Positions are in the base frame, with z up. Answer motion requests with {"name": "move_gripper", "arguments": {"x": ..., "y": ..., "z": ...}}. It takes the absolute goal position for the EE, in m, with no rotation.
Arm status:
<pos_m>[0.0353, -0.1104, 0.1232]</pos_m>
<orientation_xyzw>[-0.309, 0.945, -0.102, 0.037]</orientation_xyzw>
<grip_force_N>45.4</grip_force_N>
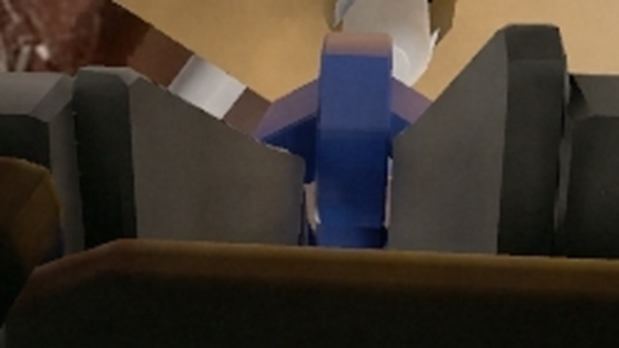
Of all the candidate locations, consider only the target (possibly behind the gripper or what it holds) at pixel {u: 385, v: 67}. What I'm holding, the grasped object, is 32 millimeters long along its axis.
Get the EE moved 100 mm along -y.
{"name": "move_gripper", "arguments": {"x": 0.0353, "y": -0.2104, "z": 0.1232}}
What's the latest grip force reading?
45.4 N
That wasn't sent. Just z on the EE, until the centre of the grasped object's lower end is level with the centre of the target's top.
{"name": "move_gripper", "arguments": {"x": 0.0353, "y": -0.1104, "z": 0.1078}}
